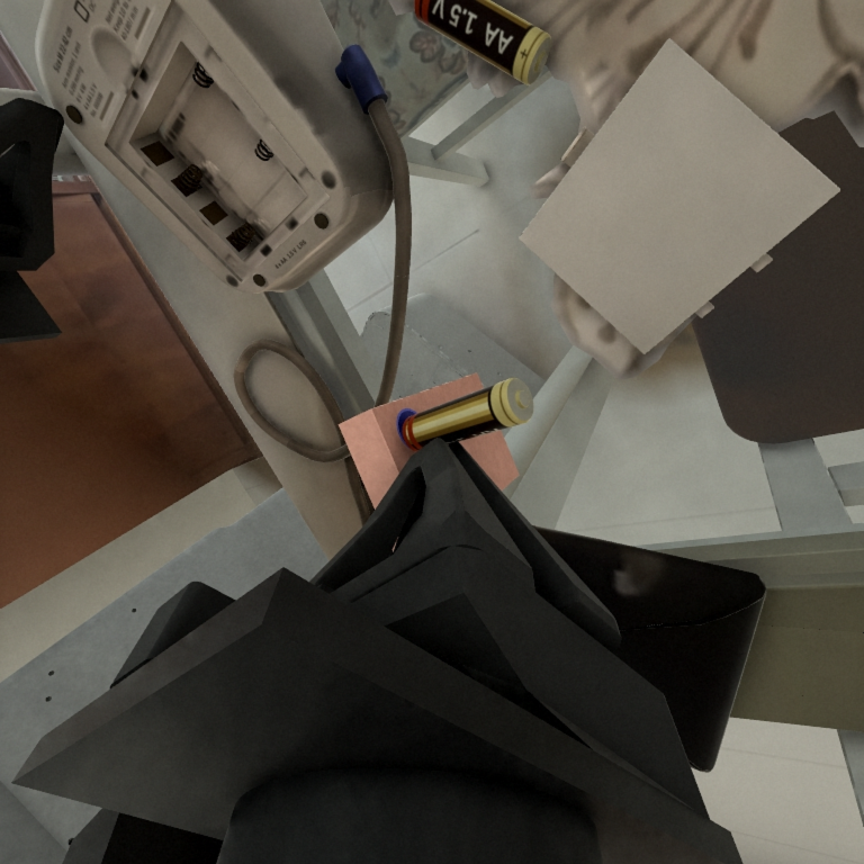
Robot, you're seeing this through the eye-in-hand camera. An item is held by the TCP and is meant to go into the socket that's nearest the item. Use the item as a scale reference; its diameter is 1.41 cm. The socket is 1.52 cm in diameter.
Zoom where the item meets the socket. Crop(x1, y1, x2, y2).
crop(350, 350, 520, 520)
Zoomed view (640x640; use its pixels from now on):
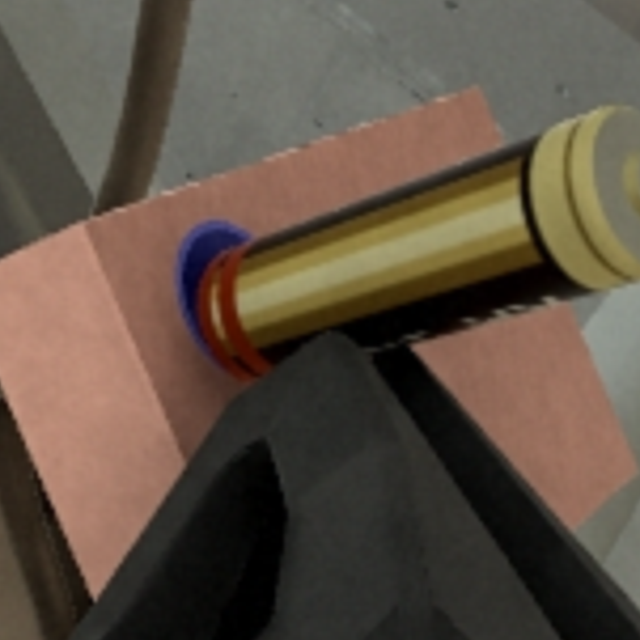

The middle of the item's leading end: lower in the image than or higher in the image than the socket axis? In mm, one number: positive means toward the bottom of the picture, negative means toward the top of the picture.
2

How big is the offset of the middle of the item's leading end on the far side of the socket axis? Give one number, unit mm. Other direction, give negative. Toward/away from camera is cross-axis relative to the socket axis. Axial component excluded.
-3

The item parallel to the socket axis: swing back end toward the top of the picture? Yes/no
Yes

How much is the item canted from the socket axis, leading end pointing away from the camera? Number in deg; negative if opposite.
8

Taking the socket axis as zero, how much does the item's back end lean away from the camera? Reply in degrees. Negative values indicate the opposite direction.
-8

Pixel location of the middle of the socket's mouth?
(235, 299)

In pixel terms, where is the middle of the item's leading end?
(247, 317)

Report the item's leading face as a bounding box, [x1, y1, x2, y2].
[192, 250, 299, 387]

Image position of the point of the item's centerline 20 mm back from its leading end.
(387, 271)

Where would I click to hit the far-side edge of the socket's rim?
(277, 282)

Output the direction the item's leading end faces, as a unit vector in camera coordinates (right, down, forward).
[-0.67, 0.22, 0.71]

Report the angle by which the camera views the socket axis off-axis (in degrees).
51°

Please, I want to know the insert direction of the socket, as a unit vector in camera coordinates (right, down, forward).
[-0.75, 0.29, 0.60]

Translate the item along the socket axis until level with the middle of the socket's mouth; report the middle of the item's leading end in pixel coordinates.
(224, 326)
